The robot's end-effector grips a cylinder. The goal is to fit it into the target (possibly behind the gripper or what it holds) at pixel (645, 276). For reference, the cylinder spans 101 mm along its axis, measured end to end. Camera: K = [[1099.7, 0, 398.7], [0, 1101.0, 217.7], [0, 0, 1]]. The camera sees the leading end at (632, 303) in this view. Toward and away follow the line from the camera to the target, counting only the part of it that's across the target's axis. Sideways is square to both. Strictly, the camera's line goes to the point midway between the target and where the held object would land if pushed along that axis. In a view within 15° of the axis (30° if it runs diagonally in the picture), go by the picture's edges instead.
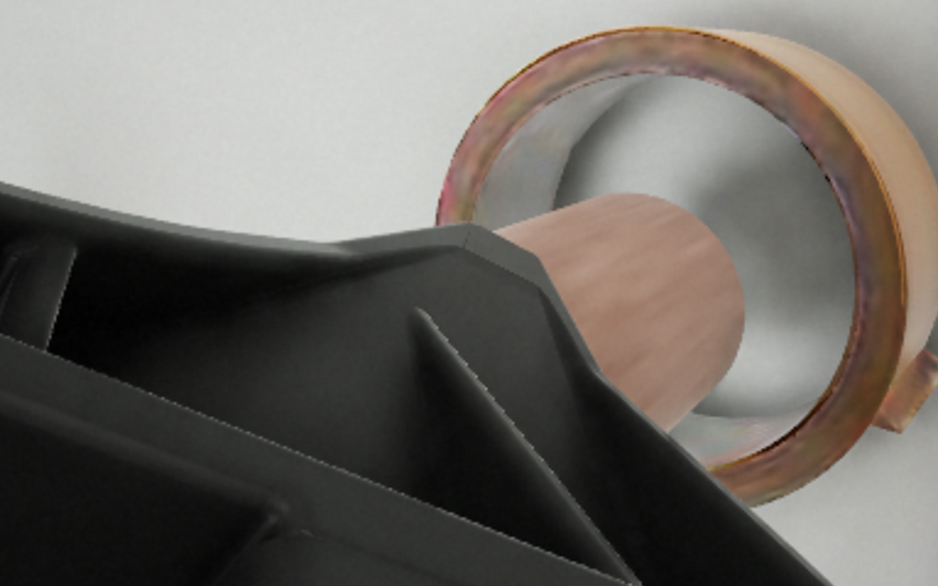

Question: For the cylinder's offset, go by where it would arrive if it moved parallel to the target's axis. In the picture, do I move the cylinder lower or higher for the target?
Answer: Move it higher in the picture.
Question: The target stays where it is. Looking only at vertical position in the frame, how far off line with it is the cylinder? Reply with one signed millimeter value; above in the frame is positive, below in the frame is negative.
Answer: -3 mm
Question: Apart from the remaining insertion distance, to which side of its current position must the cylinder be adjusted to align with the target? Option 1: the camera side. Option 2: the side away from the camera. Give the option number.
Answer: 1
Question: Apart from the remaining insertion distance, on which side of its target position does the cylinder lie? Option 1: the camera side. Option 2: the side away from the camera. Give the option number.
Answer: 2
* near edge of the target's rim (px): (833, 183)
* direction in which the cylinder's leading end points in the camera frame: [0.53, -0.14, 0.84]
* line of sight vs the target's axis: 23°
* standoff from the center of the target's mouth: 3 mm
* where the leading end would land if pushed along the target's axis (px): (637, 300)
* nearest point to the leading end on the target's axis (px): (639, 279)
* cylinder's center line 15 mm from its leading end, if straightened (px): (601, 319)
